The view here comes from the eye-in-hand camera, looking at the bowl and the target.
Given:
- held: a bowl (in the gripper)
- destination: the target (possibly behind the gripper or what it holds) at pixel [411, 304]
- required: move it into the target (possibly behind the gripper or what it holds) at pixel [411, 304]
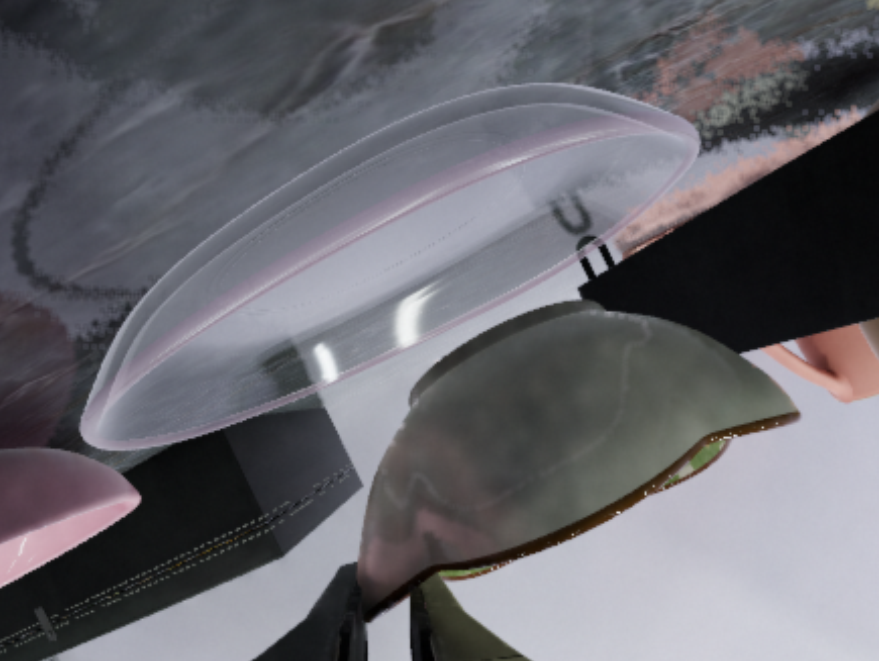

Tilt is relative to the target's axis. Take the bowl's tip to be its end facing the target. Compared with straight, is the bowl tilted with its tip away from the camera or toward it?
It's tilted with its tip away from the camera.
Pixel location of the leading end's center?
(507, 358)
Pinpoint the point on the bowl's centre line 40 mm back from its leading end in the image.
(584, 519)
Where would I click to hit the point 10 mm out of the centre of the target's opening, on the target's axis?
(431, 343)
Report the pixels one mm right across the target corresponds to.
4.3
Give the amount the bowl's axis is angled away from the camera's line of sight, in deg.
73.4 degrees
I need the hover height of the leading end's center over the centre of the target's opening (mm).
20.8 mm
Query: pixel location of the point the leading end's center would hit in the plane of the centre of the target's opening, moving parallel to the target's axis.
(466, 278)
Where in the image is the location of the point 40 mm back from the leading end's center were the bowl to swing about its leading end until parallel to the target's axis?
(579, 515)
